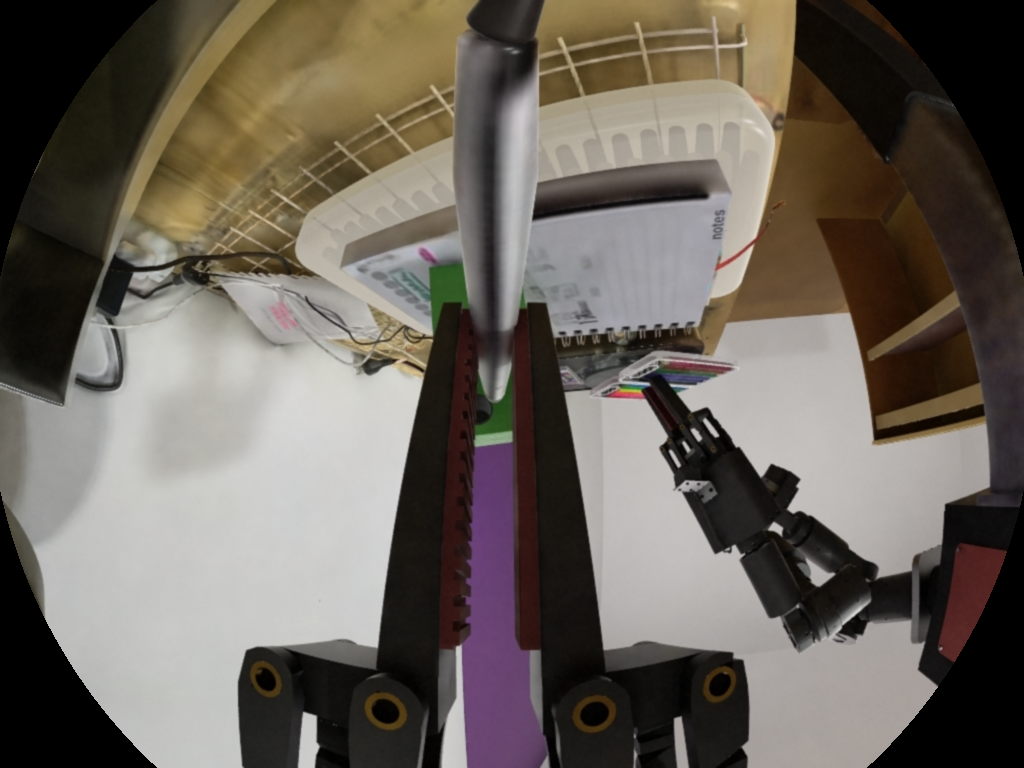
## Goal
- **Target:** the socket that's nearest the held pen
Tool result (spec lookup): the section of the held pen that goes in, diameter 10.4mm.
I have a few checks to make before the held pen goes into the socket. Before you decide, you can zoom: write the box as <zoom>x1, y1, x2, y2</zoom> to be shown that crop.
<zoom>450, 350, 550, 450</zoom>
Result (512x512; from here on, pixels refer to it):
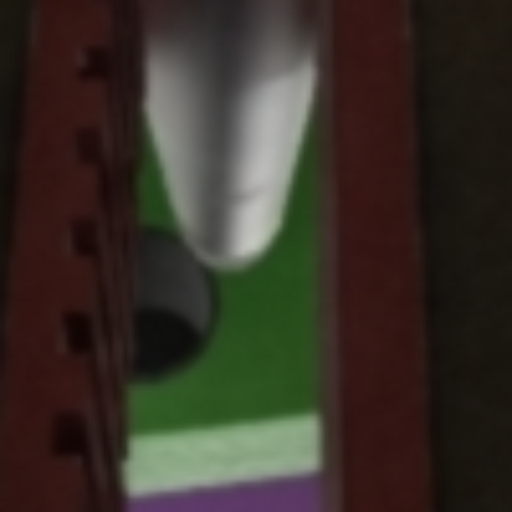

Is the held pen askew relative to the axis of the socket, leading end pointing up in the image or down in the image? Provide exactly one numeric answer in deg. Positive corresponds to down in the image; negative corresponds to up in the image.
+1

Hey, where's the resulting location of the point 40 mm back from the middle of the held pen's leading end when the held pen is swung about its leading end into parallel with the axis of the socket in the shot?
[235, 84]

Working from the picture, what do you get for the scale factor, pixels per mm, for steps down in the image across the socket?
11.1

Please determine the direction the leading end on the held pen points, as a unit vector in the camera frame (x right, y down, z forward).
[-0.04, 0.26, 0.96]

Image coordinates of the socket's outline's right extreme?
[210, 304]

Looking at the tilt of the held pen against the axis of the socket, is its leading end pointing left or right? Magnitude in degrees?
Right, 1°

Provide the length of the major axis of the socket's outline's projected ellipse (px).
146 px

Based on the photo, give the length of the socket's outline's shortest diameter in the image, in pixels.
141 px

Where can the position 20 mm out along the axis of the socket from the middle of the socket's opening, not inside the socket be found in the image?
[127, 258]

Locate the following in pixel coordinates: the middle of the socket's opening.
[137, 303]

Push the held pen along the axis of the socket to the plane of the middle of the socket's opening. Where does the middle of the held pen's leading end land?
[226, 262]

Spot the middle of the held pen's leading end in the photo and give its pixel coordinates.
[228, 227]

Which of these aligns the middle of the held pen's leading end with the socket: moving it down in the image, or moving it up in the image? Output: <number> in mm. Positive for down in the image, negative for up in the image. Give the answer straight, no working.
+3.8

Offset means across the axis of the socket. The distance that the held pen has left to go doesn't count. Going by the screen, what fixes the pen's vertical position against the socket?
Bring it lower

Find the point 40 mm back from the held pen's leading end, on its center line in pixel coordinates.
[226, 73]
